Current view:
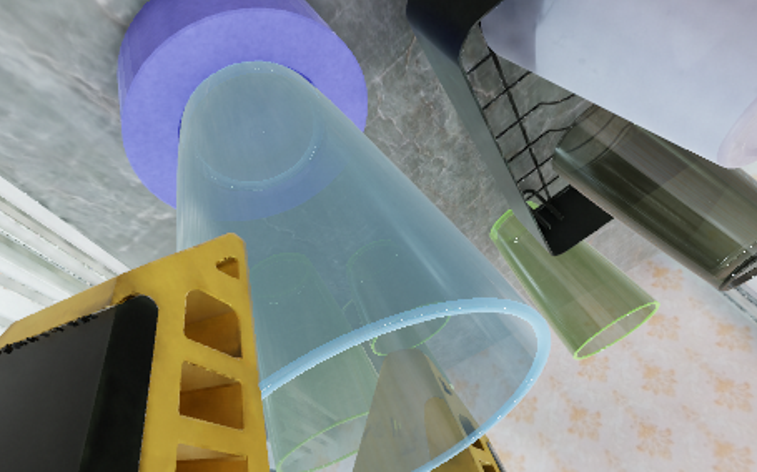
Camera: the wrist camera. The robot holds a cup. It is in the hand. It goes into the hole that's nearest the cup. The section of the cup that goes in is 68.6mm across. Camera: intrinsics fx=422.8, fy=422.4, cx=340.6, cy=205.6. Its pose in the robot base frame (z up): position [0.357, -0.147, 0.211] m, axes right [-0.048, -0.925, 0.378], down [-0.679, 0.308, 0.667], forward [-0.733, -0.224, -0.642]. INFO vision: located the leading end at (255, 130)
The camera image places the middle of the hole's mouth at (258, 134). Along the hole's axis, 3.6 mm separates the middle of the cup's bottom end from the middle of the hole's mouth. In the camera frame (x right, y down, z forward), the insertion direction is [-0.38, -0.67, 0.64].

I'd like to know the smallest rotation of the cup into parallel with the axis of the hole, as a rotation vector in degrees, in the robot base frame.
[2, -6, 0]

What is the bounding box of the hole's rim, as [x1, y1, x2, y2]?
[178, 63, 328, 191]

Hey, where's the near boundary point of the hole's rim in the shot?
(228, 69)

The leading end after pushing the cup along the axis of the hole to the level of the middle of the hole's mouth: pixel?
(253, 125)

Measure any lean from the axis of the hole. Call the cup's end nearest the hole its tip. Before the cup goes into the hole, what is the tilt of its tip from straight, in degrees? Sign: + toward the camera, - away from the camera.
-6°

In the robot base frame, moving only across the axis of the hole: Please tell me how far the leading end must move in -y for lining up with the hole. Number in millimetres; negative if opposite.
0.9

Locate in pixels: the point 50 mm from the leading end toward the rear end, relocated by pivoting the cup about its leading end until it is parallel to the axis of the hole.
(288, 203)

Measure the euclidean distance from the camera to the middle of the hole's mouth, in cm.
20.5 cm

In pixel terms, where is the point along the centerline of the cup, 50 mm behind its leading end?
(282, 193)

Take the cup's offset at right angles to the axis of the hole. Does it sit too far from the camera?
No.

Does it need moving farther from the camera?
Yes.

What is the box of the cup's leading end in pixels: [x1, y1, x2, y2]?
[180, 60, 322, 188]

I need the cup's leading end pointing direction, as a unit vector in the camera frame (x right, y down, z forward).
[-0.34, -0.60, 0.72]

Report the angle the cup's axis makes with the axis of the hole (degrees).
6°
